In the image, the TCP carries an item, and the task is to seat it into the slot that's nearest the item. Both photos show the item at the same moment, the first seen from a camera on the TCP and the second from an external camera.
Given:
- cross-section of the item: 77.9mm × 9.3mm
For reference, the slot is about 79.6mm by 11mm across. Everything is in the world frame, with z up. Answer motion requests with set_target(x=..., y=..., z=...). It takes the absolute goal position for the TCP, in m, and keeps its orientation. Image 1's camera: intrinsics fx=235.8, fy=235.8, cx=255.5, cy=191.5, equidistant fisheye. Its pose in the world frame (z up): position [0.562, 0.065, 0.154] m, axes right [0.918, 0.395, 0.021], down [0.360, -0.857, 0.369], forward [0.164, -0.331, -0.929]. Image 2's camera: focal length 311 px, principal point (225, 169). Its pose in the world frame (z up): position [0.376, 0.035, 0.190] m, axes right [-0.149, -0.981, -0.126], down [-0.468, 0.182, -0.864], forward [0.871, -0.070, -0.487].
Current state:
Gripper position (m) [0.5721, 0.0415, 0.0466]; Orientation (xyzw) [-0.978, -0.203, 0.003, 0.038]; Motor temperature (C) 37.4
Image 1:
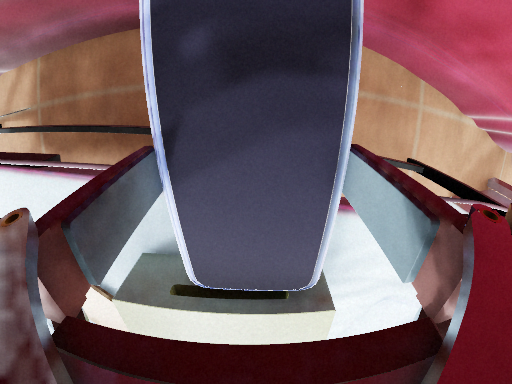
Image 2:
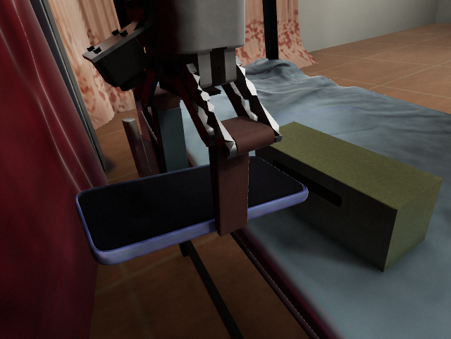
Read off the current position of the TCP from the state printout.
[0.5721, 0.0415, 0.0466]
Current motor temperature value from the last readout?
37.4 C
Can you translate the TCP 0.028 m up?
set_target(x=0.5721, y=0.0415, z=0.0746)
